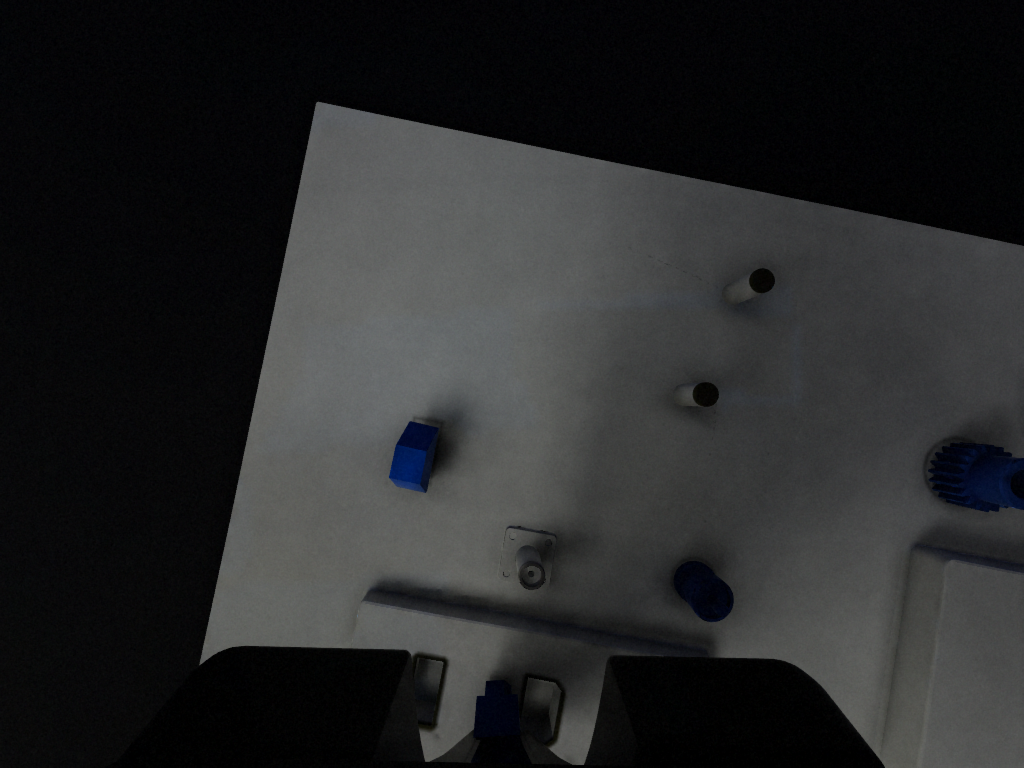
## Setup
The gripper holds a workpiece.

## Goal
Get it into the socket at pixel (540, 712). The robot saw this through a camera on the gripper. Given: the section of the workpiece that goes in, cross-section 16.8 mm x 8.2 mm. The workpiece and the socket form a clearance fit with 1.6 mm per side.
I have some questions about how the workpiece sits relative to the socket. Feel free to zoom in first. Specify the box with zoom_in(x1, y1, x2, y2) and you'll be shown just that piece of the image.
zoom_in(380, 558, 590, 768)
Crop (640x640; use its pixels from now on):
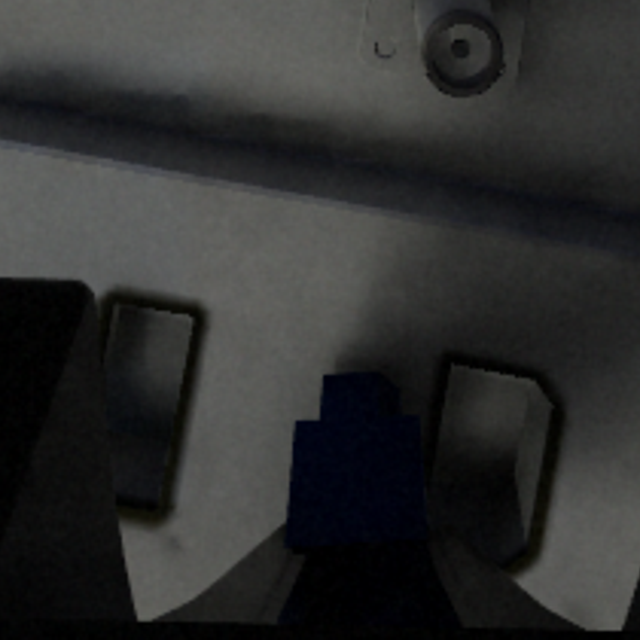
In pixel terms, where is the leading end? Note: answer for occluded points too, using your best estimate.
[365, 453]
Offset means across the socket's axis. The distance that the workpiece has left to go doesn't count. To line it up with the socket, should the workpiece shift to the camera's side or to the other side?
the other side
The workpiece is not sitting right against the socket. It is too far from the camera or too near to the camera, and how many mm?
Too near to the camera, by 3.9 mm.
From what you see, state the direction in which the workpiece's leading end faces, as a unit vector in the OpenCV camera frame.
[-0.02, 0.02, 1.00]
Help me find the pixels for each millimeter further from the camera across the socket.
9.8
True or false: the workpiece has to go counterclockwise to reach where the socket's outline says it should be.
False.
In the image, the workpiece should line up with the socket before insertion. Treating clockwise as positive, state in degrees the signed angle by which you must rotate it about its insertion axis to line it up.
+14°
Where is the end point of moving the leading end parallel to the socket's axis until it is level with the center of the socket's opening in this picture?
[365, 441]
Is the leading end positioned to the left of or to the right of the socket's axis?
Left
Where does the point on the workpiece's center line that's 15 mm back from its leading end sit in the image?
[363, 568]
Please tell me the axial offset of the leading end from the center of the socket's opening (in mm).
1.8
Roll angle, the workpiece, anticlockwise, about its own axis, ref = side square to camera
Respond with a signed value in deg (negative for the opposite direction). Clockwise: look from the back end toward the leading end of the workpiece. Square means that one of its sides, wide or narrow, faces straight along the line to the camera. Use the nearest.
4
